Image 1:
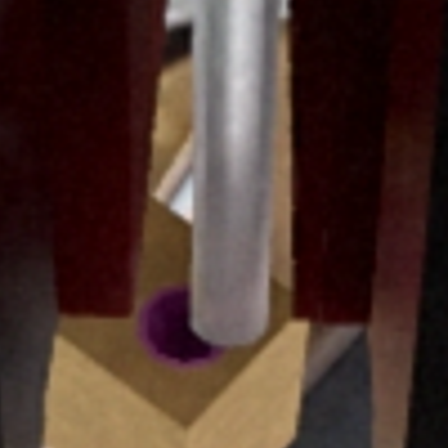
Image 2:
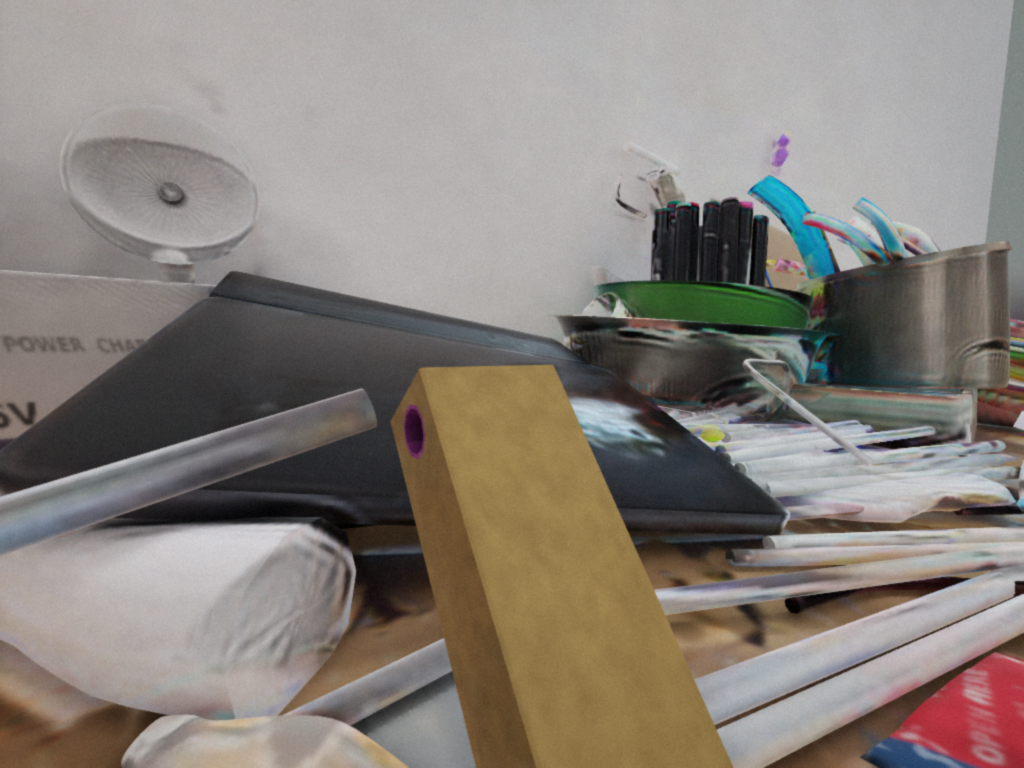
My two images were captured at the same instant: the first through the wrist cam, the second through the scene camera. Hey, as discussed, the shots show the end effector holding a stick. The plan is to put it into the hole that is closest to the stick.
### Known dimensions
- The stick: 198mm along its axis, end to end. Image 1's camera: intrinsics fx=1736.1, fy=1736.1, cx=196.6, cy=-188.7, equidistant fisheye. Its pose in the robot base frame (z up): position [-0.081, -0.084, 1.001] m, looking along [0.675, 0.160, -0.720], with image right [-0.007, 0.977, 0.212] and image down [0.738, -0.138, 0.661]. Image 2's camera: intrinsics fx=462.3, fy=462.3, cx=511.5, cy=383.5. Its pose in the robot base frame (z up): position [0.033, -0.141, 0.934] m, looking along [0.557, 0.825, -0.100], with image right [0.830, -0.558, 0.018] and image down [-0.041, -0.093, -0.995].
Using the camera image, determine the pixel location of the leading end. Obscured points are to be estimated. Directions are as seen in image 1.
(229, 321)
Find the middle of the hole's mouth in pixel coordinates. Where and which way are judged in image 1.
(186, 325)
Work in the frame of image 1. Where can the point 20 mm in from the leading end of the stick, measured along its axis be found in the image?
(233, 151)
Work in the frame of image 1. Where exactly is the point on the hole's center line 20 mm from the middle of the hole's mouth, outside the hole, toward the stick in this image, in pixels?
(186, 208)
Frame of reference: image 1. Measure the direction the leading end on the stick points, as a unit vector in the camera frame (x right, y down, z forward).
[-0.01, 0.89, 0.45]
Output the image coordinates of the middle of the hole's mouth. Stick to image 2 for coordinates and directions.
(413, 431)
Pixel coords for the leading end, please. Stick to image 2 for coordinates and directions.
(369, 407)
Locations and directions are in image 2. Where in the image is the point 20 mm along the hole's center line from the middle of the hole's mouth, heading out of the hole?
(288, 444)
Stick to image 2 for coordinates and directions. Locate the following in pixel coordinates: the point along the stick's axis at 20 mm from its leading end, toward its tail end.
(240, 449)
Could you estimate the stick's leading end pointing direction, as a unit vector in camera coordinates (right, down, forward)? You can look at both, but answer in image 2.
[0.84, -0.29, 0.46]
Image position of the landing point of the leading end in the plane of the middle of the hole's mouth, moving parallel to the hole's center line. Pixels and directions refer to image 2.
(407, 404)
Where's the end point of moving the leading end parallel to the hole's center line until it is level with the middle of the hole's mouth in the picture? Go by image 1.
(227, 357)
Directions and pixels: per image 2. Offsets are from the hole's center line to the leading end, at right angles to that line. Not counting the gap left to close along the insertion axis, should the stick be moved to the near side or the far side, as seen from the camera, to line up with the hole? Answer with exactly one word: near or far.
near
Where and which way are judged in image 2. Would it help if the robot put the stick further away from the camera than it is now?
No
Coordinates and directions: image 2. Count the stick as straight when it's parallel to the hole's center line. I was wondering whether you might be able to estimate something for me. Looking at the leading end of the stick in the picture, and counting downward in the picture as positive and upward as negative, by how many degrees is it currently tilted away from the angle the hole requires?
-14°
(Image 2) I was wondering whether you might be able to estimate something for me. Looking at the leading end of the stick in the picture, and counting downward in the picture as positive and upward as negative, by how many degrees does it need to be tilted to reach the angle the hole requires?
+14°
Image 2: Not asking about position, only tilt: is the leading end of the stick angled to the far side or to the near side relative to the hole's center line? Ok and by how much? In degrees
near side, 6°
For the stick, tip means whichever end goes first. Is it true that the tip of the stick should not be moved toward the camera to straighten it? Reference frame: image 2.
Yes
